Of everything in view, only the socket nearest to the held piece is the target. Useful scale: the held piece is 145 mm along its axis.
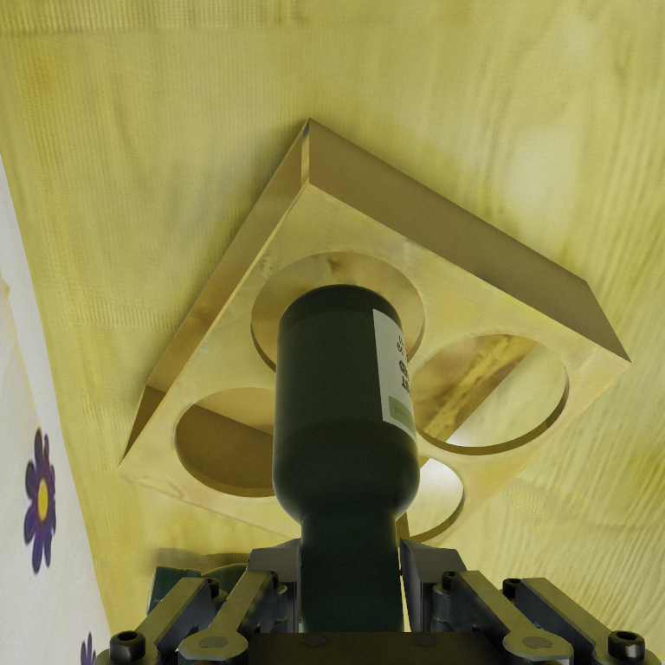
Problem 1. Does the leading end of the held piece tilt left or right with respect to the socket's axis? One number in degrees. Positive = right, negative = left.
0.5

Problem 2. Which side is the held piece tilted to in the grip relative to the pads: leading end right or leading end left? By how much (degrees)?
left, 0.8°

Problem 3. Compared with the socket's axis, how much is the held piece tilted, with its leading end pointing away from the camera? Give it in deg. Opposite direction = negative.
-9.3

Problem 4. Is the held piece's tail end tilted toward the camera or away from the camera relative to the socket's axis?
away

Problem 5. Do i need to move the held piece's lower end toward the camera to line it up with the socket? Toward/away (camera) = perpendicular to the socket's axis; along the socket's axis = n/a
no

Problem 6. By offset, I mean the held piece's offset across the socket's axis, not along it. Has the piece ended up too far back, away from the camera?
No

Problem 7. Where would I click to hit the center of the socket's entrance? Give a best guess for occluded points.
[338, 327]

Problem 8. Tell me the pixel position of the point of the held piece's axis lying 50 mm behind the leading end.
[344, 429]

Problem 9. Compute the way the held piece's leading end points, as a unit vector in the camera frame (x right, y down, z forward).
[-0.02, -0.72, 0.69]

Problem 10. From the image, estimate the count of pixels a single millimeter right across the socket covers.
2.5

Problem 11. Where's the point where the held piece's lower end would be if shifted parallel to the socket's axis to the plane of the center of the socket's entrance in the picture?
[338, 312]
